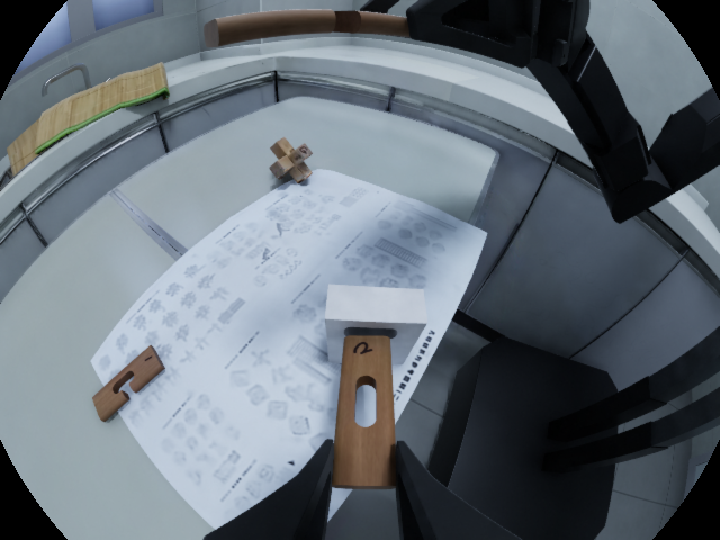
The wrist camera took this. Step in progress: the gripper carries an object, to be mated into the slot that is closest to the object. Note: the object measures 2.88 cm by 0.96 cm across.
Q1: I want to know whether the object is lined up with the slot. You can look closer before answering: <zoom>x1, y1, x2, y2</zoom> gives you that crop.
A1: <zoom>240, 280, 500, 540</zoom>
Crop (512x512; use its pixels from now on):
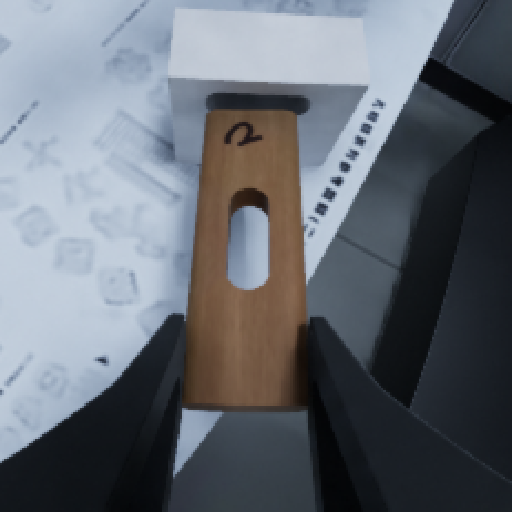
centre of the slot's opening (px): (258, 105)
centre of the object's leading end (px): (251, 120)
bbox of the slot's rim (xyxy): [205, 92, 311, 115]
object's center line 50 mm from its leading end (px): (248, 263)
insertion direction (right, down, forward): [0.02, -0.77, 0.64]
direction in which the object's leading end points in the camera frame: [0.03, -0.56, 0.83]
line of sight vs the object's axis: 48.7 degrees
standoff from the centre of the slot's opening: 5.5 mm
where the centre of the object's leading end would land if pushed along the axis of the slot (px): (251, 104)
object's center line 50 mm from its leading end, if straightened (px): (249, 278)
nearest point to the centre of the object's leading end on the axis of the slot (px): (258, 120)
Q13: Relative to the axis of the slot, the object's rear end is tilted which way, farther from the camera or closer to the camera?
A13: closer
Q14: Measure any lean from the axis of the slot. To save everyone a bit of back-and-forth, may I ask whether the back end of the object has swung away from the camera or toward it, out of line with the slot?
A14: Toward
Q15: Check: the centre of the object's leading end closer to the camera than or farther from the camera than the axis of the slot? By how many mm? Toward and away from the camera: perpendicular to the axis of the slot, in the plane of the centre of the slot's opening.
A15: closer, 0.3 mm
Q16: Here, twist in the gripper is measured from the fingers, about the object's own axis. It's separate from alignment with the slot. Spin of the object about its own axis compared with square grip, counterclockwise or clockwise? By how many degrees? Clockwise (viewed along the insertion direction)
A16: counterclockwise, 1.3 degrees
